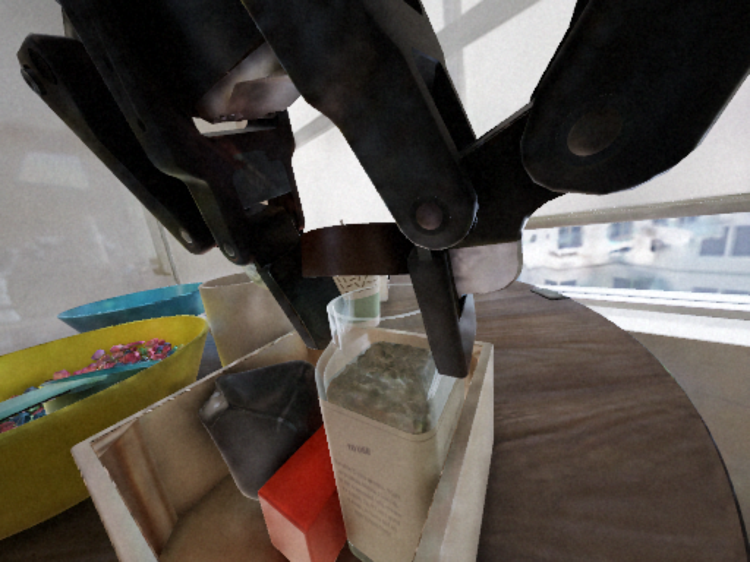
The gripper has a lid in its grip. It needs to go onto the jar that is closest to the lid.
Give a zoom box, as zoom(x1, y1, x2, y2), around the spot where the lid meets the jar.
zoom(230, 160, 480, 410)
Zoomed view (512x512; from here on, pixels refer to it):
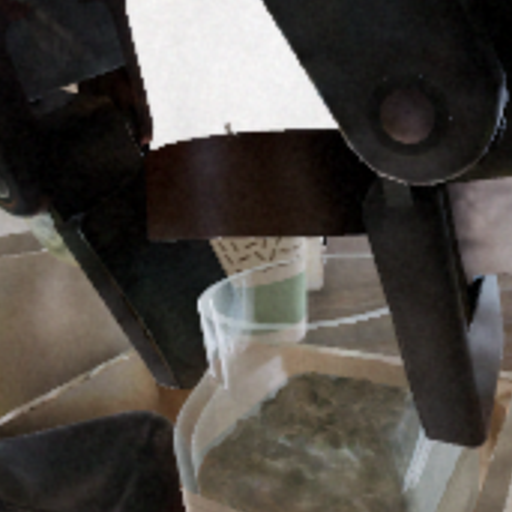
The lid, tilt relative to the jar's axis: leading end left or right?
Left
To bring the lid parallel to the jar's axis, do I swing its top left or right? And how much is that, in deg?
Left, 6°
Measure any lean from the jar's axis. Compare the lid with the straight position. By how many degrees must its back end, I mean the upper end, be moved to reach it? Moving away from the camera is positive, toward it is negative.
-11°
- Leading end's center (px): (294, 236)
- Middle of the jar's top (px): (315, 283)
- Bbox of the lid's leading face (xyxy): [149, 232, 441, 240]
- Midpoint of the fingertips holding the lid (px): (319, 380)
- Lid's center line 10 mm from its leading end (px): (293, 172)
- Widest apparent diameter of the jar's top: 239 px
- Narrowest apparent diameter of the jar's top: 72 px
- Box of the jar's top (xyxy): [198, 253, 435, 329]
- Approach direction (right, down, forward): [0.12, 0.97, 0.22]
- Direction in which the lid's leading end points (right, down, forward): [0.02, 1.00, 0.03]
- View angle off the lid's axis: 90°
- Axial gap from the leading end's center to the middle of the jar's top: 9 mm
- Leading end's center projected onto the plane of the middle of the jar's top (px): (301, 289)
